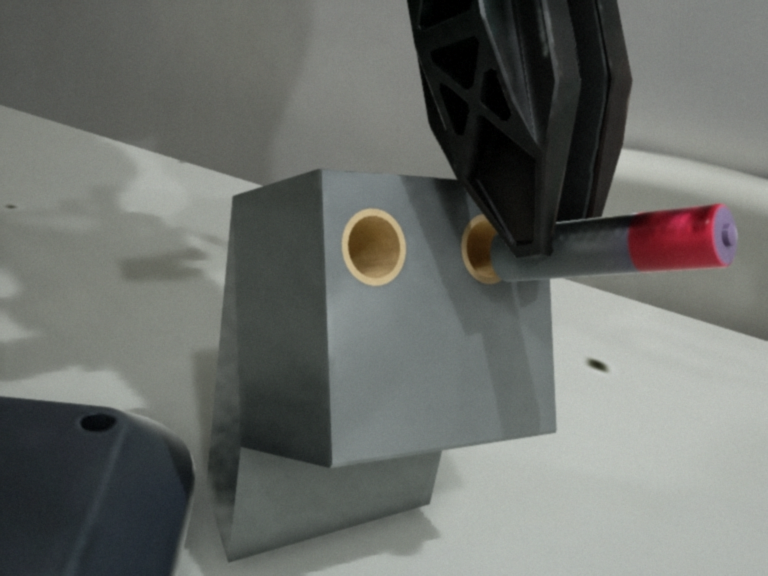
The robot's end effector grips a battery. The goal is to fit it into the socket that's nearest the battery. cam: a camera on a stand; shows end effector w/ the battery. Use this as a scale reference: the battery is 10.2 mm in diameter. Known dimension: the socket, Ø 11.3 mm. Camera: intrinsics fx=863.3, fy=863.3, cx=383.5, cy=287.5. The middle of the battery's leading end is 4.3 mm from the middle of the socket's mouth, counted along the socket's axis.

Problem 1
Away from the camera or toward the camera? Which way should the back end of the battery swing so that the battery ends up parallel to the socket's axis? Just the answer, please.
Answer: toward
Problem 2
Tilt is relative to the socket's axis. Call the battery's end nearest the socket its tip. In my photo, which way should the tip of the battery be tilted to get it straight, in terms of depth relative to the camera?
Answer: Away from the camera
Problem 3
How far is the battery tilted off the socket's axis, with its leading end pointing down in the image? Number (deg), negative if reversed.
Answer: -1
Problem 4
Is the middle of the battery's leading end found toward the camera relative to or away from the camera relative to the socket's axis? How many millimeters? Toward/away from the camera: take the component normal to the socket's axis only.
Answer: 0 mm
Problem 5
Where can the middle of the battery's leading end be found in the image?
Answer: x=503, y=255
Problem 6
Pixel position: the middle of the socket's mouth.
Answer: x=488, y=248
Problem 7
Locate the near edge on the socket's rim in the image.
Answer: x=466, y=251
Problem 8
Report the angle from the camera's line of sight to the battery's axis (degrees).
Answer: 55°
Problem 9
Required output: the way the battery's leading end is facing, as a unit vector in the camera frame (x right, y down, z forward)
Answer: [-0.73, 0.05, 0.69]
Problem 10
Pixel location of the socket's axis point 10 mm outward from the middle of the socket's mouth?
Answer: x=524, y=244
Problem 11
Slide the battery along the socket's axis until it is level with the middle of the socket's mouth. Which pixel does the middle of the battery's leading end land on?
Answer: x=488, y=257
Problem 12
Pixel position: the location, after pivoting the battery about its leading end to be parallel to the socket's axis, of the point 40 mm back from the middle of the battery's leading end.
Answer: x=678, y=235
